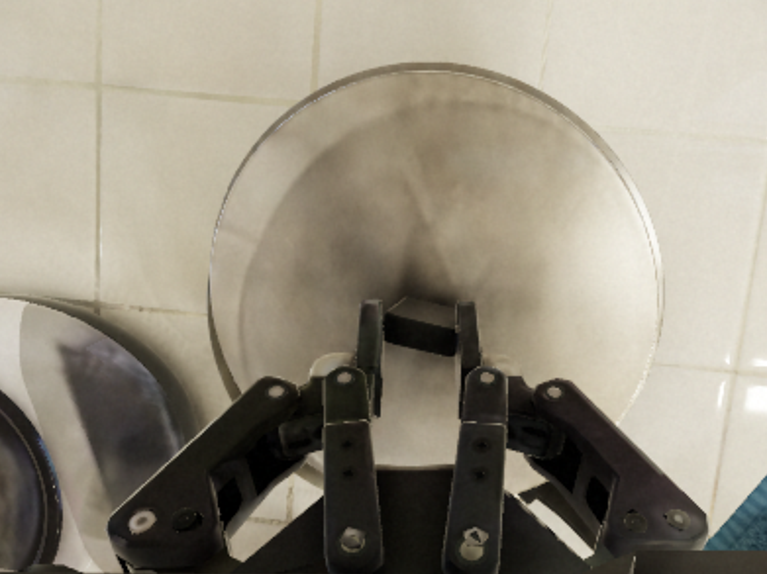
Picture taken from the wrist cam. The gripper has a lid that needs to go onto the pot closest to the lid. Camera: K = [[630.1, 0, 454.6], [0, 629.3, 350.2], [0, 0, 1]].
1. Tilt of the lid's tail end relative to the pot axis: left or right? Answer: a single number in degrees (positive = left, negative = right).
0

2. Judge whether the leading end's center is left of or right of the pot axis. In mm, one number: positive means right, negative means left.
14.1

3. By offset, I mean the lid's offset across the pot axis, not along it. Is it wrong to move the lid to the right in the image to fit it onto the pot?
Yes

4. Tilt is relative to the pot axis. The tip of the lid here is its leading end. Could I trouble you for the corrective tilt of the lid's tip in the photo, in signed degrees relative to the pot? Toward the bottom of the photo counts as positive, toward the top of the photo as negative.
+10°

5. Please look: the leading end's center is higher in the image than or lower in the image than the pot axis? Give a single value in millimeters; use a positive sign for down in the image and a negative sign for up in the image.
-5.2
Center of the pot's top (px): (404, 316)
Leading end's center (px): (432, 307)
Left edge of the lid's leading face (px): (212, 306)
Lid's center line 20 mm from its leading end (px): (426, 321)
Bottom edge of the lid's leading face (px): (437, 505)
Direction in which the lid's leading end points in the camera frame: [0.07, -0.32, 0.95]
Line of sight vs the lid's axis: 16°
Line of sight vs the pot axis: 11°
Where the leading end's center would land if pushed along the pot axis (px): (437, 304)
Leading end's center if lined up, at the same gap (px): (396, 320)
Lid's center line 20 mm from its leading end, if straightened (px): (425, 312)
